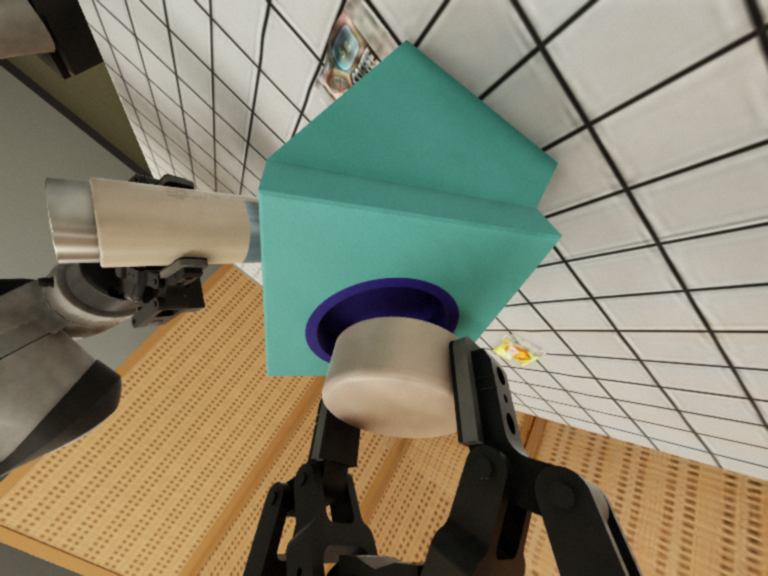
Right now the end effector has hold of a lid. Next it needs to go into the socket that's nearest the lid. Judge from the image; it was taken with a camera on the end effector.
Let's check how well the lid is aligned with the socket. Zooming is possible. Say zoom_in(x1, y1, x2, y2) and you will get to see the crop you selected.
zoom_in(230, 150, 490, 410)
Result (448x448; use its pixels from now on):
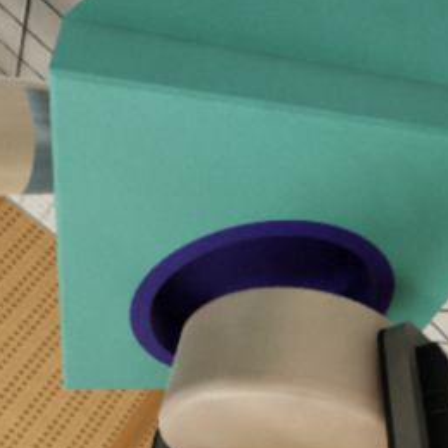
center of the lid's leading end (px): [293, 358]
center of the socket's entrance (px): [265, 314]
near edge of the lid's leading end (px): [283, 285]
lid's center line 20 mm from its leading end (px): [287, 428]
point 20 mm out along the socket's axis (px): [276, 375]
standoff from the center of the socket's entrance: 15 mm
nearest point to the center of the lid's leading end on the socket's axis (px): [273, 359]
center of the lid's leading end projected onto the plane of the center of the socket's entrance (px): [284, 313]
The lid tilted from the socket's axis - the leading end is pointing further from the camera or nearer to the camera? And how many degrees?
further, 3°
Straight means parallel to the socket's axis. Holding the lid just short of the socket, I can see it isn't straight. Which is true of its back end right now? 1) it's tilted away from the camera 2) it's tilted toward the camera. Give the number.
2
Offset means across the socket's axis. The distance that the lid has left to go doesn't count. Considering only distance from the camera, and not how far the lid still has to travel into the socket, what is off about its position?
It is too far from the camera
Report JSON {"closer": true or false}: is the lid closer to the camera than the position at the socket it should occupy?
{"closer": false}
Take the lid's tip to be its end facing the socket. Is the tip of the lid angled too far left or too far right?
Too far right
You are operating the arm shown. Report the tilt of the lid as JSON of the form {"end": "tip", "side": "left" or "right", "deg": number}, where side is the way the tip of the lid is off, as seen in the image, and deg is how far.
{"end": "tip", "side": "right", "deg": 15}
